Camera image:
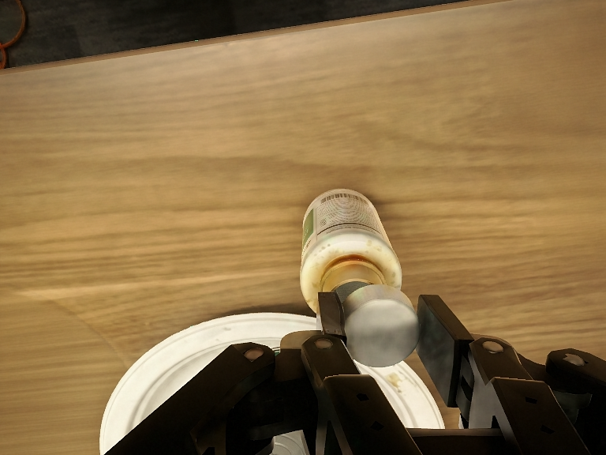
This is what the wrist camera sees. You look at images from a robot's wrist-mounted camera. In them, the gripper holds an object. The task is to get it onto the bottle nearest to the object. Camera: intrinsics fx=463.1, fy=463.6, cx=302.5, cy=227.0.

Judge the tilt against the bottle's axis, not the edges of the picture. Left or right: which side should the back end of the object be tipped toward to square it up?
Left
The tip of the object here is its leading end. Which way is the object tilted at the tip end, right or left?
Left
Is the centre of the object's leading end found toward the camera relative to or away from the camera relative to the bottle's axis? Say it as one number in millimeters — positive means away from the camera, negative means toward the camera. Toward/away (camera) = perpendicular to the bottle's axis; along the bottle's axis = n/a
+3.4
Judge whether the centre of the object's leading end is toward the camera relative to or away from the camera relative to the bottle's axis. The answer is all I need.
Away
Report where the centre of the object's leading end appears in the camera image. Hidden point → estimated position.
(375, 318)
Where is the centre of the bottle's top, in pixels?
(355, 305)
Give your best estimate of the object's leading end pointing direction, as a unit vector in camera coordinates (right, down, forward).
[-0.04, -0.30, 0.95]
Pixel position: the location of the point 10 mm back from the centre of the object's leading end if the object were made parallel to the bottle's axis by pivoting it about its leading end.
(379, 333)
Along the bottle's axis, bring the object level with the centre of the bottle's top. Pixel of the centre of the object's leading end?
(373, 310)
